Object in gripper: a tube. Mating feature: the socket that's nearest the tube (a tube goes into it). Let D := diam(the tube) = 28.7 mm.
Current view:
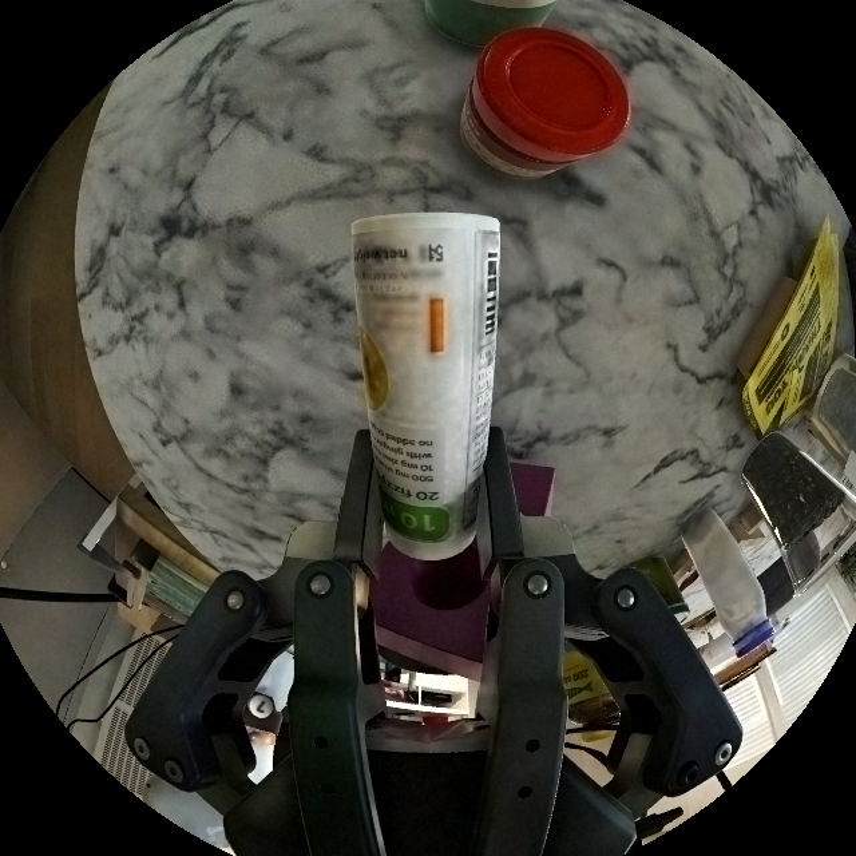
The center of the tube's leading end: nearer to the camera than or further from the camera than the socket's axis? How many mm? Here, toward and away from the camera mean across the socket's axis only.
Further, 0.2 mm
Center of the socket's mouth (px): (448, 574)
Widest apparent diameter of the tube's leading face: 92 px
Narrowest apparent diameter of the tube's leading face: 69 px
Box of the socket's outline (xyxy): [409, 542, 488, 609]
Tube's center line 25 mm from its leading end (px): (430, 459)
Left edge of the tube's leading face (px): (385, 529)
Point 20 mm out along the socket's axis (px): (440, 544)
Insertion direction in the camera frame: [0.19, 0.82, 0.54]
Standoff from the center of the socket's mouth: 32.1 mm
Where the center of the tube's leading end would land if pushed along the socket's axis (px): (446, 574)
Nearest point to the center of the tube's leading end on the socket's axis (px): (433, 522)
